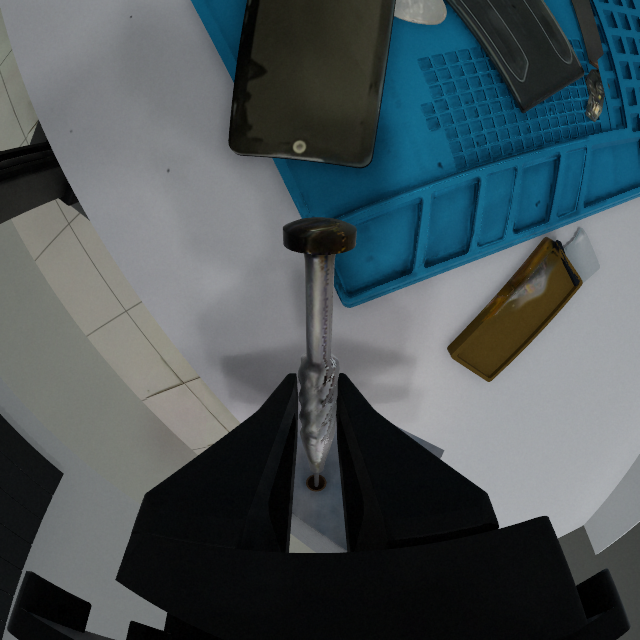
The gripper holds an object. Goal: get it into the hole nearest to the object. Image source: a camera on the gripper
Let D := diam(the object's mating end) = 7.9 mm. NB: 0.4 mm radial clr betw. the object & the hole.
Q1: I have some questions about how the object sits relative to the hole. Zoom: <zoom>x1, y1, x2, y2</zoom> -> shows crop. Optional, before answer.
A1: <zoom>260, 430, 360, 530</zoom>
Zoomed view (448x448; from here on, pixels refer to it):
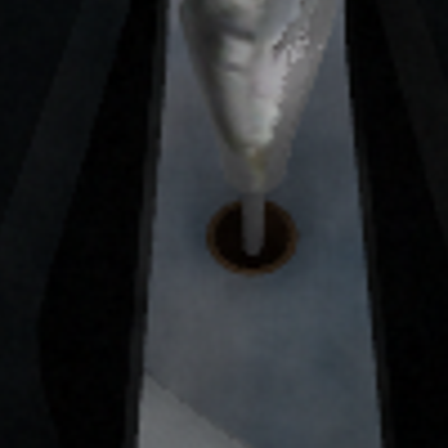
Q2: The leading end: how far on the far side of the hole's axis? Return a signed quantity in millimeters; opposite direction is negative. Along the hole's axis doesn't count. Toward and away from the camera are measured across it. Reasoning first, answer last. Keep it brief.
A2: Leading end at (253, 247), hole at (252, 236)
Gap along the axis ≈ 0.7 mm
Pushed straight in, it lands at (253, 250)
Its miss has a component of 13.6 px toward the camera
Scale that way ≈ 7.4 px/mm
Offset = 13.6 / 7.4 = 1.8 mm
=> -1.8
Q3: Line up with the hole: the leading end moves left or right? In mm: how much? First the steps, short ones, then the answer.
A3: Leading end at (253, 247), hole at (252, 236)
Gap along the axis ≈ 0.7 mm
Pushed straight in, it lands at (253, 250)
Its miss has a component of 1.2 px right
Scale that way ≈ 8.79 px/mm
Offset = 1.2 / 8.79 = 0.1 mm
=> 0.1 mm left
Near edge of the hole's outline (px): (252, 268)
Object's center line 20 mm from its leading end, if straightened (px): (253, 158)
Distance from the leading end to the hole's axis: 1.8 mm
